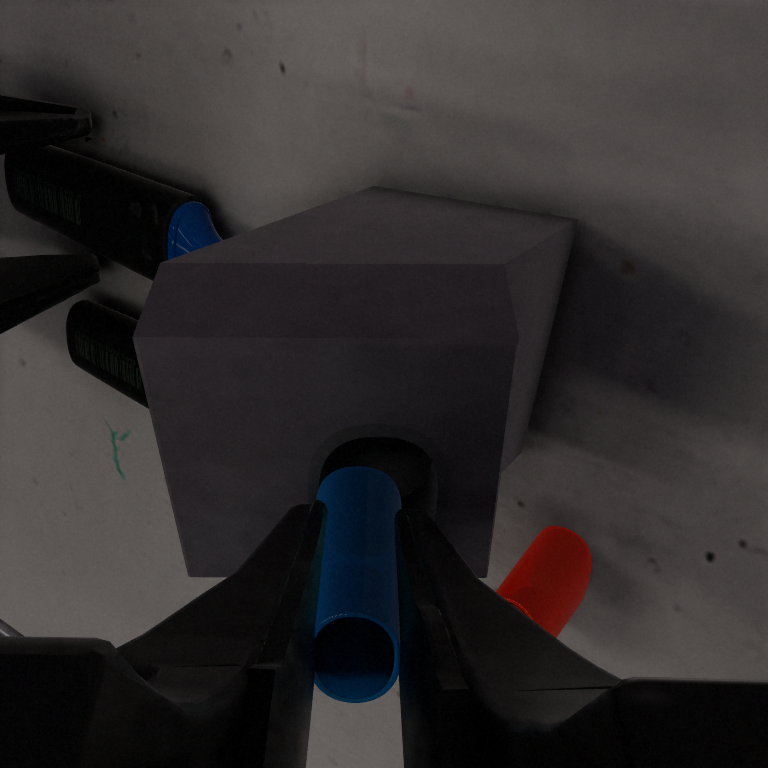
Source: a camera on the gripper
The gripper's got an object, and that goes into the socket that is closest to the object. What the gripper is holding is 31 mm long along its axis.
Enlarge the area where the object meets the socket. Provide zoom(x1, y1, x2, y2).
zoom(230, 370, 600, 740)
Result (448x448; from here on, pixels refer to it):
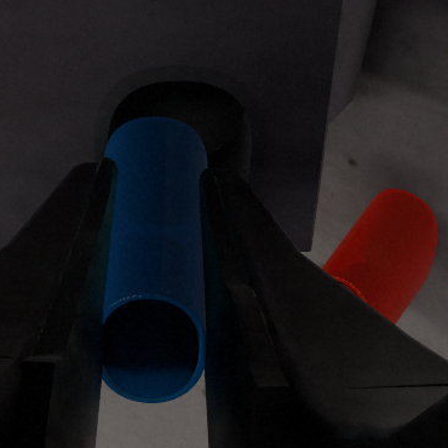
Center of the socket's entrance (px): (179, 158)
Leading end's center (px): (155, 177)
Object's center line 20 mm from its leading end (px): (152, 284)
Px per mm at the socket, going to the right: 6.5
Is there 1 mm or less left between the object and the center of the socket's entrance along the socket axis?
Yes
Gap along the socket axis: 1 mm
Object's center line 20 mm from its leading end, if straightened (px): (152, 285)
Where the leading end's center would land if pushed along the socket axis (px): (156, 174)
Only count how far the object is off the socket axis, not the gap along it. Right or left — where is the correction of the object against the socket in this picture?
Right
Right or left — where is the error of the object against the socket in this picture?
Left
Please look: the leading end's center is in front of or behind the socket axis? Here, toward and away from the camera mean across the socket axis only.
Behind
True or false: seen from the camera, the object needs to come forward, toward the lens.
True
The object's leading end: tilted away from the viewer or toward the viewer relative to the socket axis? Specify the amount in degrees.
0.3° away
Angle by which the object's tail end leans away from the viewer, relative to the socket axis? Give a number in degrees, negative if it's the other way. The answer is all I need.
-0.3
